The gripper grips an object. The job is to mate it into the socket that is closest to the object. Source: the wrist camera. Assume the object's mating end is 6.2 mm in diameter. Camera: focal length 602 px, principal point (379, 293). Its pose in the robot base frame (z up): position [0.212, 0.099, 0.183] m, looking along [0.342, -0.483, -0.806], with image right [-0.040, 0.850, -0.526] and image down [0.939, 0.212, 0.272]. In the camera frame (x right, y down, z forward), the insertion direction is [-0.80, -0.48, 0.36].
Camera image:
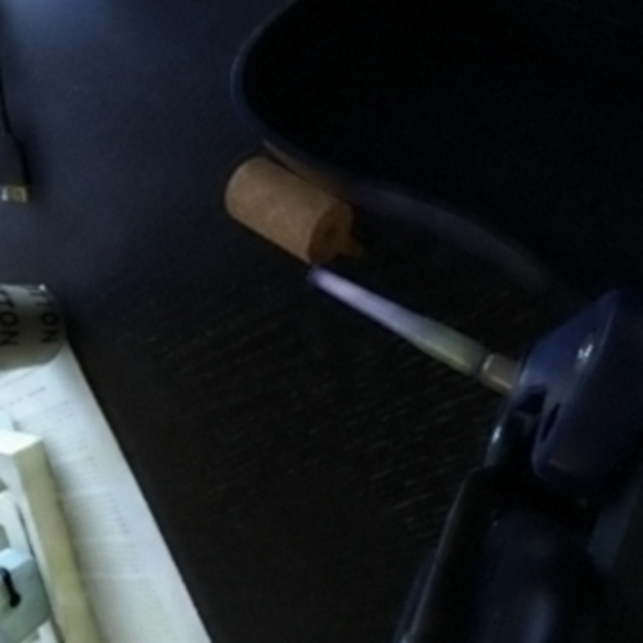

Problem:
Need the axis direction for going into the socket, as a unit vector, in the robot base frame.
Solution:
[-0.30, -0.95, 0.00]

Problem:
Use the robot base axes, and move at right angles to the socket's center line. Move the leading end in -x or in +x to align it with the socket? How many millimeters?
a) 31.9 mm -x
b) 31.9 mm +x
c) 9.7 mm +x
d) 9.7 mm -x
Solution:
d

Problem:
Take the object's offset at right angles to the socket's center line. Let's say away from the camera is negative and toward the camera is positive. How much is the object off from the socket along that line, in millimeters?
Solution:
+3.6 mm

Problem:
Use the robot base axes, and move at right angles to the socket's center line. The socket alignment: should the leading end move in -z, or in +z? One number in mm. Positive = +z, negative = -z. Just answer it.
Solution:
-9.9

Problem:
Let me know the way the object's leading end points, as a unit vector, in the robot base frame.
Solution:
[-0.28, -0.96, 0.07]

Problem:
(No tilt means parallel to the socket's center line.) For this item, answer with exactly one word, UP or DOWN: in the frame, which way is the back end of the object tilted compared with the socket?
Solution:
UP

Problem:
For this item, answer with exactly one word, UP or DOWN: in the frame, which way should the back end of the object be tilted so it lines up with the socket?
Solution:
DOWN

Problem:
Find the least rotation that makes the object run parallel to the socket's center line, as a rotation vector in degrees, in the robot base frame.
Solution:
[4, -1, -1]

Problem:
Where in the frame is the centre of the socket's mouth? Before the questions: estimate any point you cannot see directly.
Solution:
(330, 235)

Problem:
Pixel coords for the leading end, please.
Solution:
(313, 273)

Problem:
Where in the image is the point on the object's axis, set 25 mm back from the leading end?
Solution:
(378, 308)

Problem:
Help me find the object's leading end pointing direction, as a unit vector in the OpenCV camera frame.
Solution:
[-0.84, -0.44, 0.31]

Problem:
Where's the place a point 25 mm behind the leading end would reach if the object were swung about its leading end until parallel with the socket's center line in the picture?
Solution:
(375, 312)

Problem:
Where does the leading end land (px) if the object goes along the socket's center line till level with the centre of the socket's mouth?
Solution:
(304, 268)
